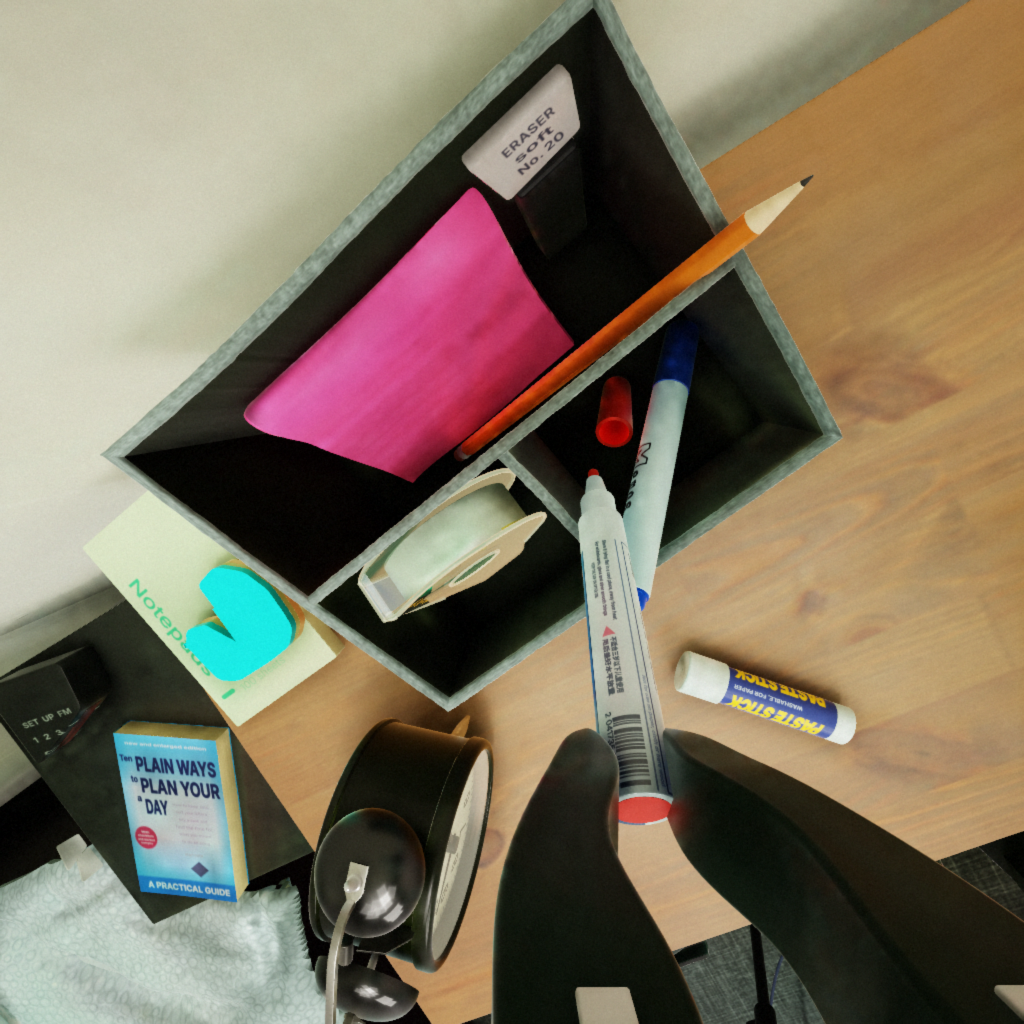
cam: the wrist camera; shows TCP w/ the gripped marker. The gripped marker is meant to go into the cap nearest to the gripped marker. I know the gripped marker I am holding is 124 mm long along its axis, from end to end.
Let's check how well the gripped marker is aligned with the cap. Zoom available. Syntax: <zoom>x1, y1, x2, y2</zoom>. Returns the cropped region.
<zoom>540, 370, 680, 510</zoom>
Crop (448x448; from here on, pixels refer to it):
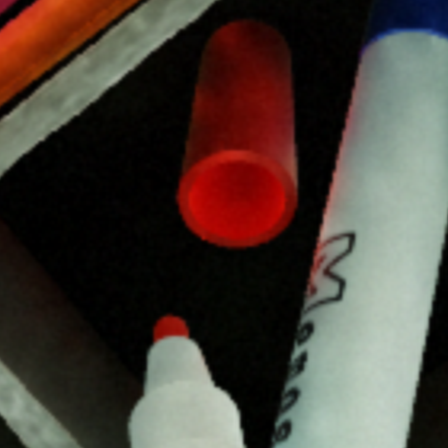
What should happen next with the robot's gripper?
Tilt the gripped marker's tail end 8.3 deg to the left and 2.0 deg further from the camera, pivoting on its leading end. Shift the gripped marker 7.0 mm to the right and 2.2 mm further from the camera. Then push it straight in.
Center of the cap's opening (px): [237, 200]
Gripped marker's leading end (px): [169, 325]
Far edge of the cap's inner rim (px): [233, 239]
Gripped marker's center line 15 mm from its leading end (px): [181, 406]
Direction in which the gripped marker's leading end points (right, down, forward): [0.02, -0.65, 0.76]
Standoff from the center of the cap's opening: 29.4 mm
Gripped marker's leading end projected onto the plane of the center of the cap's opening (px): [183, 182]
